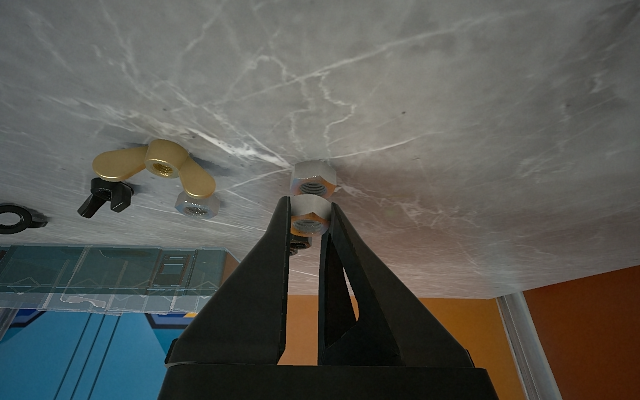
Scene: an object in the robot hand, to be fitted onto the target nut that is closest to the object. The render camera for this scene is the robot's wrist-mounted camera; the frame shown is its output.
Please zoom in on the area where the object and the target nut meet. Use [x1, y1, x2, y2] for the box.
[250, 130, 350, 230]
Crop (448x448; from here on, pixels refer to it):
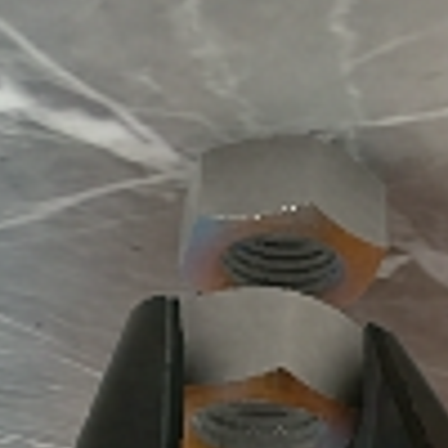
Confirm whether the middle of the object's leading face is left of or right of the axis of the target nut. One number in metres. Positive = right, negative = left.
-0.002
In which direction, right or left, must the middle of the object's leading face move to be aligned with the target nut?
Right
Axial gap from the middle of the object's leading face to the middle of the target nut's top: 0.011 m
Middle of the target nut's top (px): (279, 271)
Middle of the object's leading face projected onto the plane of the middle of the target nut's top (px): (263, 260)
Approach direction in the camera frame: [0.01, -0.87, 0.49]
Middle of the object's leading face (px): (260, 342)
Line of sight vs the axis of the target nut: 59°
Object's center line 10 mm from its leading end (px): (256, 418)
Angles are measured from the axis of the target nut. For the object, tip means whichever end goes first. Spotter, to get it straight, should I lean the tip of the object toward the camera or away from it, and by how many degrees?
Toward the camera, 4°
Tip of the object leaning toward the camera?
No
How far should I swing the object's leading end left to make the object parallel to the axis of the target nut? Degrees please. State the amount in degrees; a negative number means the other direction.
0
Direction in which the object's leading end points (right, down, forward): [0.02, -0.84, 0.55]
